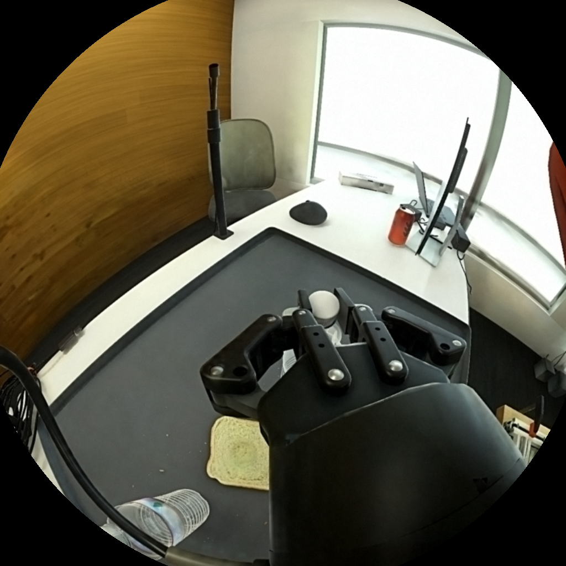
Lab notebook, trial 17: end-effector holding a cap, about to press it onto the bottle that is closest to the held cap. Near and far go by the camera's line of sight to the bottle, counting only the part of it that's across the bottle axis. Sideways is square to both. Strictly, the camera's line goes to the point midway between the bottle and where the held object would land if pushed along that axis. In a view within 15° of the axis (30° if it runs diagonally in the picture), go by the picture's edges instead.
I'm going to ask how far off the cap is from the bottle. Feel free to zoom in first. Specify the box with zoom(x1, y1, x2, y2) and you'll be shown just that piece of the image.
zoom(270, 270, 370, 370)
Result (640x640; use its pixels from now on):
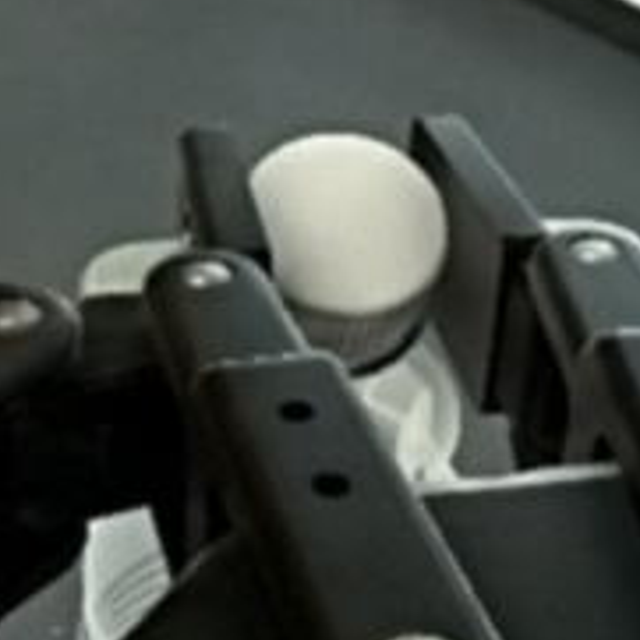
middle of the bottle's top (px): (352, 407)
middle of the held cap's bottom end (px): (325, 286)
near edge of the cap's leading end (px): (291, 378)
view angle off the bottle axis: 33°
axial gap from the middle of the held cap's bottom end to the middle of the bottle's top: 4.9 mm
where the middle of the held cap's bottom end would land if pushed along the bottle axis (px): (318, 308)
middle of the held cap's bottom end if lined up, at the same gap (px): (360, 386)

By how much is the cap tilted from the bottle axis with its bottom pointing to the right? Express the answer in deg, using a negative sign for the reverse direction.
0

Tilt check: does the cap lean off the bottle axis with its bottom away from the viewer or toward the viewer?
away

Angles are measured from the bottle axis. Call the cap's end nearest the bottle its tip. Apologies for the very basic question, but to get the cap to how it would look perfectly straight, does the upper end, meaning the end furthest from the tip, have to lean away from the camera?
Yes

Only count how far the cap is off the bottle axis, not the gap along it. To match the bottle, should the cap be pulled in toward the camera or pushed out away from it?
Pulled in
